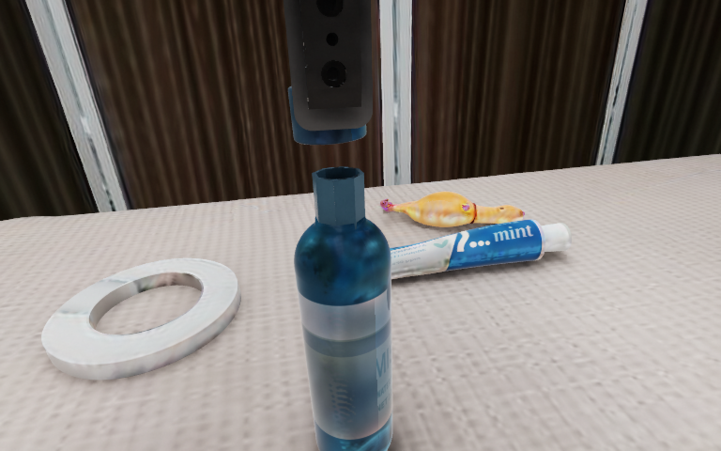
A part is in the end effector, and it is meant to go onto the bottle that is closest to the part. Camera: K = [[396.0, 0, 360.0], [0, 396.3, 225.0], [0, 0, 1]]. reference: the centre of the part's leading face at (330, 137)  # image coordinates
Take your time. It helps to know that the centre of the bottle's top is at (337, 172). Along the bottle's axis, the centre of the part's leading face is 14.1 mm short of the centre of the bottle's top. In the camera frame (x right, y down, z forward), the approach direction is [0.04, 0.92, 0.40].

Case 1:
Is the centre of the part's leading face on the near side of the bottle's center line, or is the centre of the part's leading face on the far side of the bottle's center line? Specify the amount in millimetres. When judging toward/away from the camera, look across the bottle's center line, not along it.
Near side, 7.1 mm

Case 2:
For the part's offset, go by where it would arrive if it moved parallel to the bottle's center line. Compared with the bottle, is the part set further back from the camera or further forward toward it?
Further forward
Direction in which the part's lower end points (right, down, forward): [0.05, 0.92, 0.39]
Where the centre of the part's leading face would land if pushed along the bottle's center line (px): (333, 178)
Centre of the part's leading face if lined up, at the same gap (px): (334, 133)
